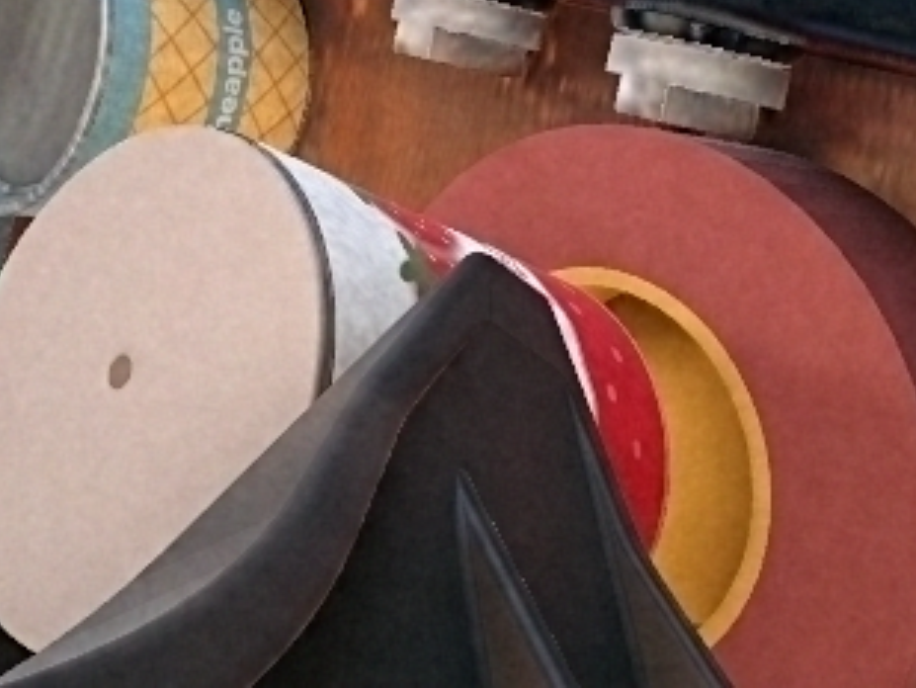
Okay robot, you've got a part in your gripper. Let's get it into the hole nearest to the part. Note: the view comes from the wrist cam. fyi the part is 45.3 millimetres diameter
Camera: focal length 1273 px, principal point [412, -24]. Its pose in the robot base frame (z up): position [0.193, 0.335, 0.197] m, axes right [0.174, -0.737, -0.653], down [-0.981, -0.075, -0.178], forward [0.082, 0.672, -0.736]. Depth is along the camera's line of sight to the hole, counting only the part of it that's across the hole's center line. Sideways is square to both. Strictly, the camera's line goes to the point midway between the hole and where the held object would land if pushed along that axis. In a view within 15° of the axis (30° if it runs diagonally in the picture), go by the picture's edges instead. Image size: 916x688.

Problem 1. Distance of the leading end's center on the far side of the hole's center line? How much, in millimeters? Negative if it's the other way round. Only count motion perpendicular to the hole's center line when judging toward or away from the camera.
-6.6

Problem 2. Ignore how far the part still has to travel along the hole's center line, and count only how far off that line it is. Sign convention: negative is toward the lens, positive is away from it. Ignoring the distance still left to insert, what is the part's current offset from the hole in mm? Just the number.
-6.6

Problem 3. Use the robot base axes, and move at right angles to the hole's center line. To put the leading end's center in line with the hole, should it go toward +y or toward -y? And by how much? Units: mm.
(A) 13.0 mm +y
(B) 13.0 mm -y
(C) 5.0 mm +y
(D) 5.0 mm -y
C

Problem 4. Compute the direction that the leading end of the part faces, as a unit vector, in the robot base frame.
[-0.23, 0.01, -0.97]

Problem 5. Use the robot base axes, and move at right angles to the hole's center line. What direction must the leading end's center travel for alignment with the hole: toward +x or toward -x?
-x

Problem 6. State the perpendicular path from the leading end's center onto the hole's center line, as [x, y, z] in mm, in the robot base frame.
[-4.8, 5.0, 0.0]

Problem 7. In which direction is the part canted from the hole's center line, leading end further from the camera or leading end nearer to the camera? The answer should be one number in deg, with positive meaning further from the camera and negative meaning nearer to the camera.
6.7

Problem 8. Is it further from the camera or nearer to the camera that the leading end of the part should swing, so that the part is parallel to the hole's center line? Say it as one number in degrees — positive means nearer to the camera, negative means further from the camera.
6.7

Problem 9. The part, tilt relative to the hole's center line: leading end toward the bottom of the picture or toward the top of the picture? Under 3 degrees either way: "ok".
down

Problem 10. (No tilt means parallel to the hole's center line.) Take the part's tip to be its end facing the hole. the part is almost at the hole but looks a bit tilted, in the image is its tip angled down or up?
its tip is angled down.
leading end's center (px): [500, 462]
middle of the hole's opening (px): [590, 463]
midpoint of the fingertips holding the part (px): [314, 374]
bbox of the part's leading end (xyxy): [352, 274, 674, 677]
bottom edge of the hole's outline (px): [630, 657]
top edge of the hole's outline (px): [554, 288]
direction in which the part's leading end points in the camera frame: [0.58, 0.40, 0.71]
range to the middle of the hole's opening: 19.1 cm
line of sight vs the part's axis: 33.0 degrees
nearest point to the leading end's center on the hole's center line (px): [461, 488]
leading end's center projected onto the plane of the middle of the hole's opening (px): [626, 440]
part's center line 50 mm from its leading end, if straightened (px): [170, 519]
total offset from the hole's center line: 6.9 mm
